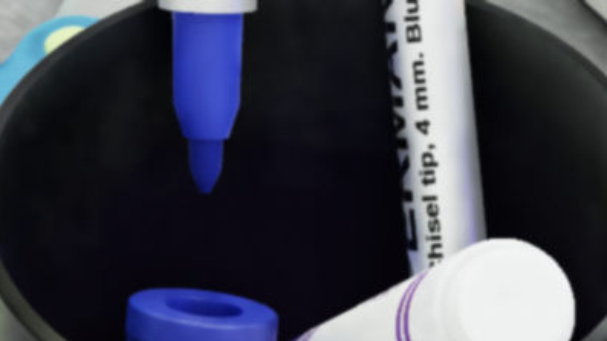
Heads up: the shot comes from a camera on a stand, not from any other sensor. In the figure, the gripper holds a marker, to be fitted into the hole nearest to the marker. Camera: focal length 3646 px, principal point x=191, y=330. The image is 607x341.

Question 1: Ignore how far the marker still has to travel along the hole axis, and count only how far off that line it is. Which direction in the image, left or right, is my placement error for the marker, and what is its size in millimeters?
Left, 1.5 mm

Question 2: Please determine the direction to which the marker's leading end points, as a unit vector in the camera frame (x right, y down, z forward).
[-0.02, 0.98, 0.19]

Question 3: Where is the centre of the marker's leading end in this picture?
x=205, y=192

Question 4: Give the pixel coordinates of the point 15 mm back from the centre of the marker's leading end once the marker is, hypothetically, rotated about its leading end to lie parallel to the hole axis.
x=218, y=74

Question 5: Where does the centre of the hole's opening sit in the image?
x=203, y=307

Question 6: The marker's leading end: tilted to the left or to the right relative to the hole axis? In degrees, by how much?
5 deg right

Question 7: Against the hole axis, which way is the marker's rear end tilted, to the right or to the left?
left

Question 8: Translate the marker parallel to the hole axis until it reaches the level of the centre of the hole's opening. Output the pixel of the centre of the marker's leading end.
x=191, y=309

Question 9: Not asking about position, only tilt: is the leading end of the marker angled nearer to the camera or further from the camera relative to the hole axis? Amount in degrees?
3 deg nearer

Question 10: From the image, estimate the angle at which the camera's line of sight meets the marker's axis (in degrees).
81

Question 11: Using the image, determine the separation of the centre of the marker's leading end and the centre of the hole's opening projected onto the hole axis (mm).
15.1

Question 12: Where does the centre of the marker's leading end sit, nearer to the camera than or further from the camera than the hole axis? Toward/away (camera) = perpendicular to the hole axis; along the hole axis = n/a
nearer

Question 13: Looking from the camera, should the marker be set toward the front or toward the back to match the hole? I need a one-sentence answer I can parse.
It should be set toward the back.

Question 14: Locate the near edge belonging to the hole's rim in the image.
x=202, y=315
